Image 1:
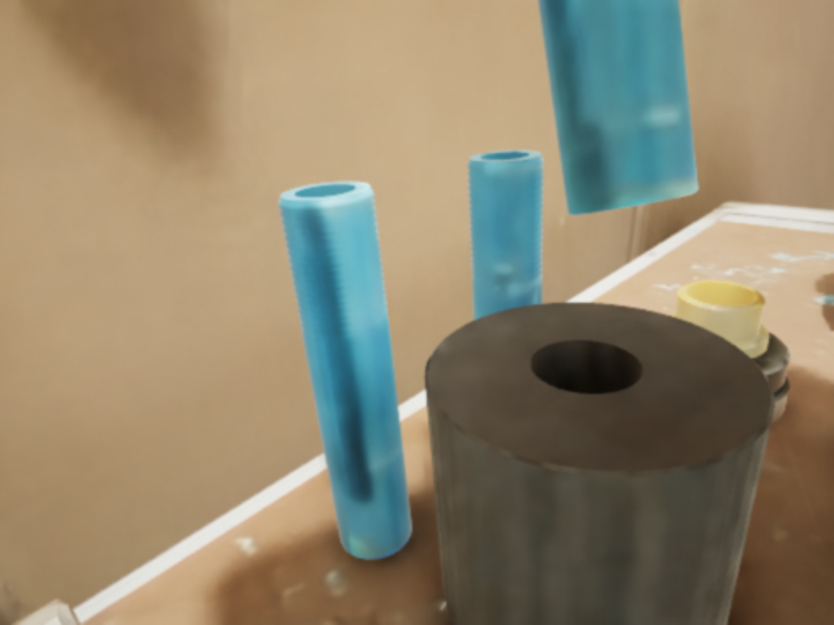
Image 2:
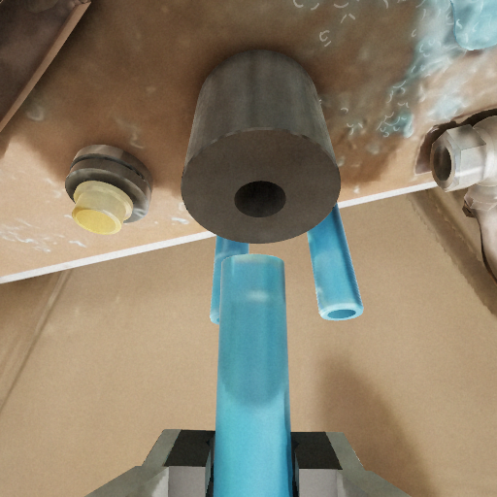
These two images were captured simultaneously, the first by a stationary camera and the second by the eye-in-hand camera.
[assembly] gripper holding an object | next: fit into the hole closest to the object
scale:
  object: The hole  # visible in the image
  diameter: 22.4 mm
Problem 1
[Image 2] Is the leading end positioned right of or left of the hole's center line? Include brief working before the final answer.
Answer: Leading end at (253, 262), hole at (260, 200)
Gap along the axis ≈ 34.3 mm
Pushed straight in, it lands at (252, 191)
Its miss has a component of 7.6 px left
Scale that way ≈ 2.35 px/mm
Offset = 7.6 / 2.35 = 3.2 mm
Answer: Left
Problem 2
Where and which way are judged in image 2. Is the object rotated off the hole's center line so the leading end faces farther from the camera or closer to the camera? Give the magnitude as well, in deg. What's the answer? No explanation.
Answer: 15° closer
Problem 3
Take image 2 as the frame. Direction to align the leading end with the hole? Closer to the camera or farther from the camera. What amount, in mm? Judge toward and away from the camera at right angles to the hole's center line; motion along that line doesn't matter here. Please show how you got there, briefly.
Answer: Image 2: leading end at (253, 262), hole at (260, 200)
Image 1: leading end at (630, 204), hole at (584, 364)
Let g be the gap along the axis, d the offset away from image 2's camera, and s the offset to the right in image 2
s ≈ -3.2 mm
In image 2 it looks 20.8 mm out along the axis: 0.72 g + 0.69 d + 0.01 s = 20.8
In image 1 it looks 6.4 mm across the axis (right is positive): -0.7 d - 0.71 s = 6.4
Solving: g = 34.6 mm, d = -5.9 mm
Answer: 5.9 mm farther
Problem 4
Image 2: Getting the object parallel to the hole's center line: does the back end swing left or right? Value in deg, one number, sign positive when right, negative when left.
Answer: 1
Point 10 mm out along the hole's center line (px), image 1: (587, 321)
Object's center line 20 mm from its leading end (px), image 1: (616, 87)
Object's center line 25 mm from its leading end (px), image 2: (253, 339)
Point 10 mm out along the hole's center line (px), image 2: (260, 218)
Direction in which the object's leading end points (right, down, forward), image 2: [0.01, -0.95, 0.31]
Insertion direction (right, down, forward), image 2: [0.00, -0.83, 0.55]
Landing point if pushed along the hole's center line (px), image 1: (617, 371)
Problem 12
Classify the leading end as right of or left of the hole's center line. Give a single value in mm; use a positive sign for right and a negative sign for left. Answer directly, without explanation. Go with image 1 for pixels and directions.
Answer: 6.4
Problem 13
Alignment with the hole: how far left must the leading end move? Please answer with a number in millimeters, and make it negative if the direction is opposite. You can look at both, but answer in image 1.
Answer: 6.4
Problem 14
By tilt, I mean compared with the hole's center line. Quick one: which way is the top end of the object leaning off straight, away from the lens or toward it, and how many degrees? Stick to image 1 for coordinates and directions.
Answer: Away from the lens, 11°
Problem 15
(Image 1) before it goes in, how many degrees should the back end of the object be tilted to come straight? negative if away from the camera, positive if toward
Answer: +11°
